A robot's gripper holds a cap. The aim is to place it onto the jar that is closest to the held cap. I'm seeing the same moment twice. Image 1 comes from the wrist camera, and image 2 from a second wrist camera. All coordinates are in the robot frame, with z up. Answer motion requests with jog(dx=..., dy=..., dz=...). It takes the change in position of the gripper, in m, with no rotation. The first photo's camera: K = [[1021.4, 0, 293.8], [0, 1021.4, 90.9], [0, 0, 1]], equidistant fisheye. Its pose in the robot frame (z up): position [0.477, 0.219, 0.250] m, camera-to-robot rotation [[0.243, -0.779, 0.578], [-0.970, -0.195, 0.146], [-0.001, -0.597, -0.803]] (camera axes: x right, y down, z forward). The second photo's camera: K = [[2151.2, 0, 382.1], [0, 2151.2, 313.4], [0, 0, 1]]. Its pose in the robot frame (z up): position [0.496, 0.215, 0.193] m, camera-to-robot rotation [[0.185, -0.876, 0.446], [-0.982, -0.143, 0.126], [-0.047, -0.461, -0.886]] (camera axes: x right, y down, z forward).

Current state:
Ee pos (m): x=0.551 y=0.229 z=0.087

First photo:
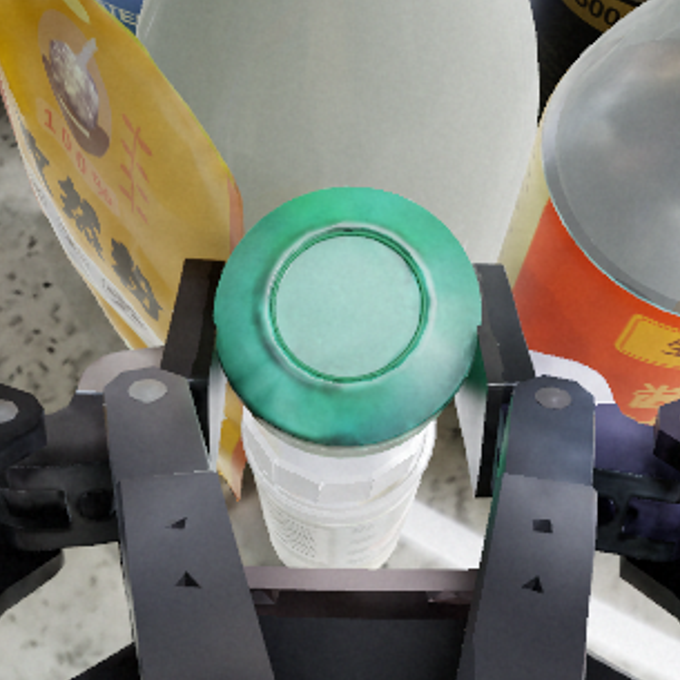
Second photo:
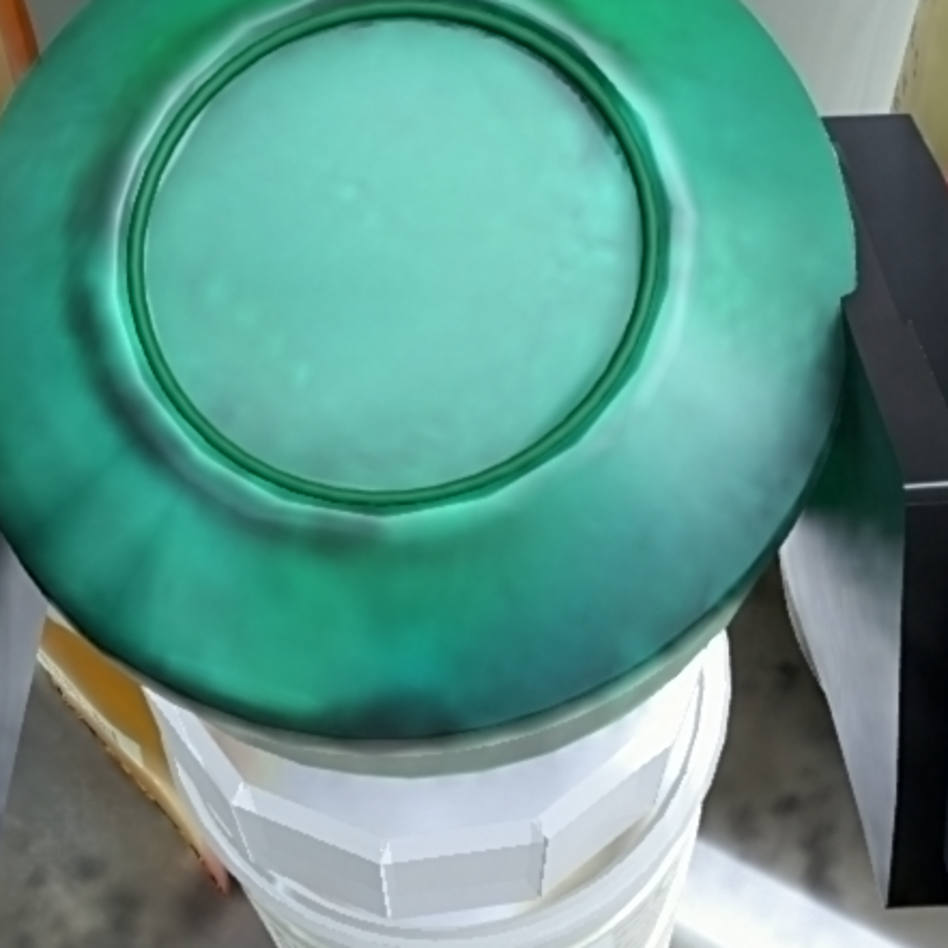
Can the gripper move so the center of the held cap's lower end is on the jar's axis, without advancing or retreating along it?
jog(dx=-0.002, dy=0.000, dz=0.000)
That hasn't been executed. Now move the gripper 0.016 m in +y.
jog(dx=0.000, dy=0.016, dz=0.000)
